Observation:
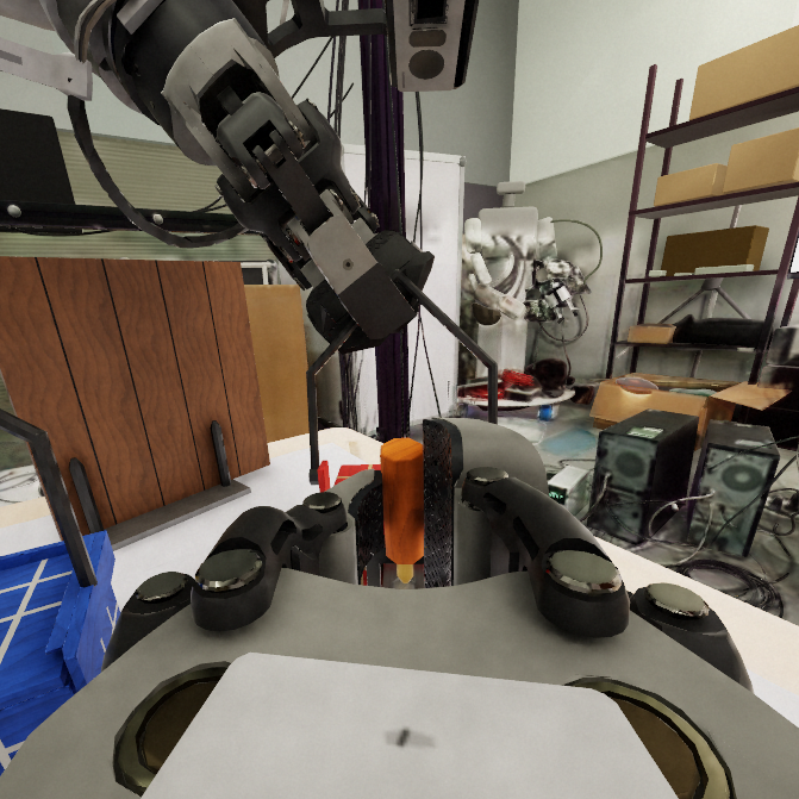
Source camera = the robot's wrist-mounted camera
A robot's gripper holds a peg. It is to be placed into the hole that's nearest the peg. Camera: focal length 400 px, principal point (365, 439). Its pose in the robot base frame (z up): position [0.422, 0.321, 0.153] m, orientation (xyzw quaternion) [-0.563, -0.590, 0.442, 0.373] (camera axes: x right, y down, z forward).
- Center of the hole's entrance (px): (403, 585)
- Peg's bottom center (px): (405, 580)
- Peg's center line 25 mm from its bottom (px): (404, 531)
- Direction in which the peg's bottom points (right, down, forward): [0.07, 0.85, 0.51]
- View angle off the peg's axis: 39°
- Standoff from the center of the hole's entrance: 2.0 mm
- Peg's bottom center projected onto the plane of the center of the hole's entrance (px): (405, 584)
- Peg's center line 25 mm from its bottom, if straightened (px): (403, 522)

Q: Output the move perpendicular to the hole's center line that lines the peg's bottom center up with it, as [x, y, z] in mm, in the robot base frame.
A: [0.5, -0.8, 0.0]

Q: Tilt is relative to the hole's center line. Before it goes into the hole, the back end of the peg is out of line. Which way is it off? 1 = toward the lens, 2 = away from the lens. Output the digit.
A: 1

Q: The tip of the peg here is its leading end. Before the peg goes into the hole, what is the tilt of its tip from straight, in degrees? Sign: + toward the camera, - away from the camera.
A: -12°

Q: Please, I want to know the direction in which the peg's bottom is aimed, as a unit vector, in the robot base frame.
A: [-0.20, 0.00, -0.98]

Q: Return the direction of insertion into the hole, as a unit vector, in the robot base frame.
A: [0.00, 0.00, -1.00]

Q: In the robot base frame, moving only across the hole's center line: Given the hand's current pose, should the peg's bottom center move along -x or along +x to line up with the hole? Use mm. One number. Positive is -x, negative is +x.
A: -0.5

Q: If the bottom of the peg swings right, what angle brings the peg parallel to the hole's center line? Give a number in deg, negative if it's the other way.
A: 0

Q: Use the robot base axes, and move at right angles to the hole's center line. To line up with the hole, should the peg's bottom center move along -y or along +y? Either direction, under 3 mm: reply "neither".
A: neither
